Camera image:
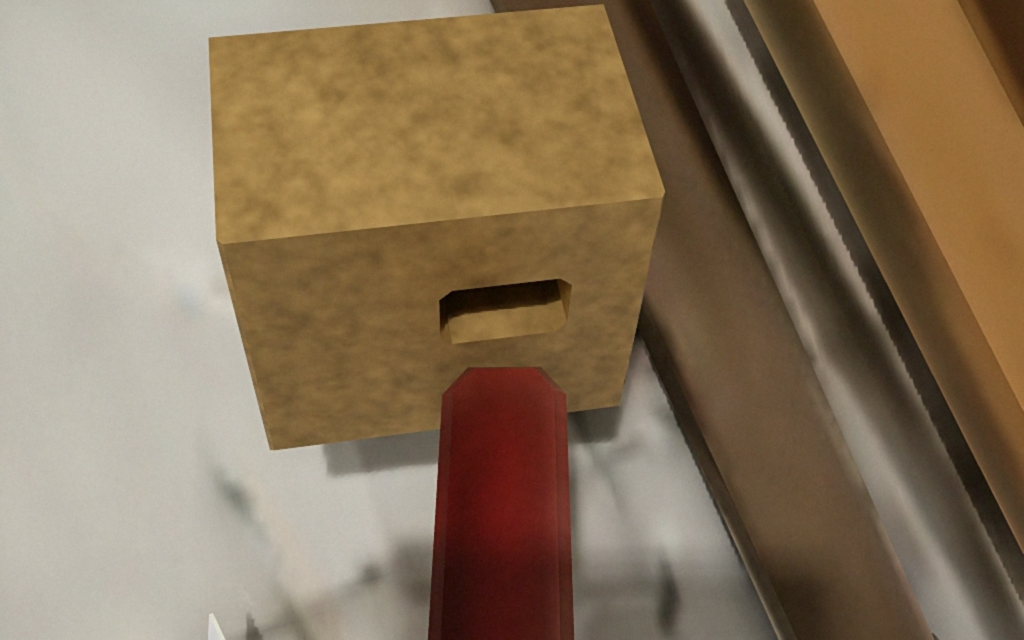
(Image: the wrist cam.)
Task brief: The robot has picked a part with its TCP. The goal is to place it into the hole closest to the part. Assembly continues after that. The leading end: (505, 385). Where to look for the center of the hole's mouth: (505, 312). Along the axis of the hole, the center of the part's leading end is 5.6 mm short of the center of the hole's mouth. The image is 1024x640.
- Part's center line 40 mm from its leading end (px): (500, 590)
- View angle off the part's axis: 50.1 degrees
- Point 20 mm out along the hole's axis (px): (526, 413)
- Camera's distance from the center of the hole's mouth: 19.8 cm
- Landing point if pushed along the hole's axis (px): (500, 359)
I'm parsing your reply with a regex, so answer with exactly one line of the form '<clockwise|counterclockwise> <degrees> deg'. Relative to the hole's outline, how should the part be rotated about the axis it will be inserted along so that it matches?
clockwise 2.5 deg
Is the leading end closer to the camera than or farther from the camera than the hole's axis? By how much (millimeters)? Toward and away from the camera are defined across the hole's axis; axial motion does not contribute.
Farther, 13.8 mm
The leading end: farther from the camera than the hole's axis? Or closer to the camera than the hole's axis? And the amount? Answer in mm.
Farther, 13.8 mm
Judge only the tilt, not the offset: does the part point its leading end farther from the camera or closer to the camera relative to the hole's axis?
Farther
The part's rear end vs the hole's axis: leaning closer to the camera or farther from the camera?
Closer
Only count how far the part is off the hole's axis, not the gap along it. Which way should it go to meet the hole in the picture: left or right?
Right
